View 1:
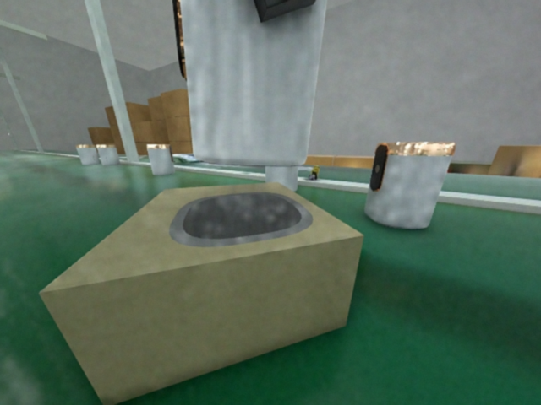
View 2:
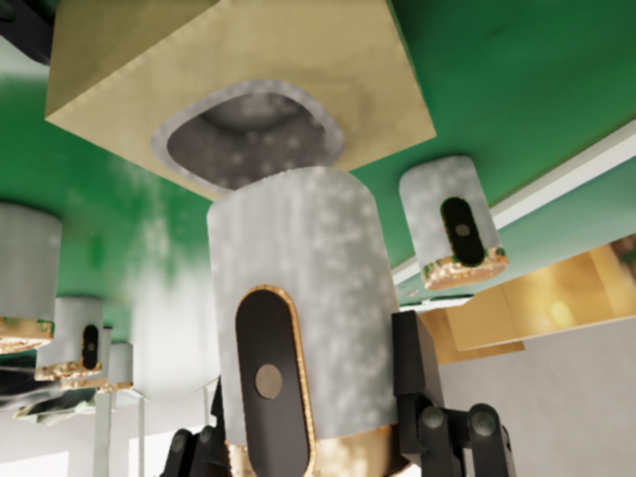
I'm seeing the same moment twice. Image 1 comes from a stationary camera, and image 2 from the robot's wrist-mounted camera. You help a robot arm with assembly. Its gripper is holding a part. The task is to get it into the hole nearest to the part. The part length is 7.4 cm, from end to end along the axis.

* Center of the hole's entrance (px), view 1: (243, 209)
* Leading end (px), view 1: (249, 159)
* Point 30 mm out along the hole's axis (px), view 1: (239, 142)
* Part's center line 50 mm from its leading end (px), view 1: (252, 28)
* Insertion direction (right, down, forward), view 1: [0.00, 0.95, 0.32]
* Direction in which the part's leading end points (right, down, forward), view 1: [-0.06, 0.94, 0.33]
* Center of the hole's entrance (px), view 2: (254, 150)
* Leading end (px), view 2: (293, 205)
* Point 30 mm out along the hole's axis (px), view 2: (264, 231)
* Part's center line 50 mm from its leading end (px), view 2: (319, 365)
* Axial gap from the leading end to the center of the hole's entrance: 22 mm
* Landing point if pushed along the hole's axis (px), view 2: (285, 148)
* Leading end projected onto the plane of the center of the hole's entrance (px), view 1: (251, 202)

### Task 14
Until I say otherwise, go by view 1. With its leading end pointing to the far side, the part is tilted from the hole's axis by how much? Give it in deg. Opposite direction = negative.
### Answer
1

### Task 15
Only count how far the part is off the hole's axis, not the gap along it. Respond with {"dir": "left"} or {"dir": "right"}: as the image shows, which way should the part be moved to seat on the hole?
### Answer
{"dir": "left"}

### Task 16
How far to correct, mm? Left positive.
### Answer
4 mm

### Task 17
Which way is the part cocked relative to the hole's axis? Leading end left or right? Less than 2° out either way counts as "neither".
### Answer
Left

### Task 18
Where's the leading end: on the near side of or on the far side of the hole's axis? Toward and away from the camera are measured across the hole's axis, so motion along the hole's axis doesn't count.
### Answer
Far side

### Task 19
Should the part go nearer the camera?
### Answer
Yes

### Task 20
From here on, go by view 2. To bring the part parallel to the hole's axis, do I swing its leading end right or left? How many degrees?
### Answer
0°
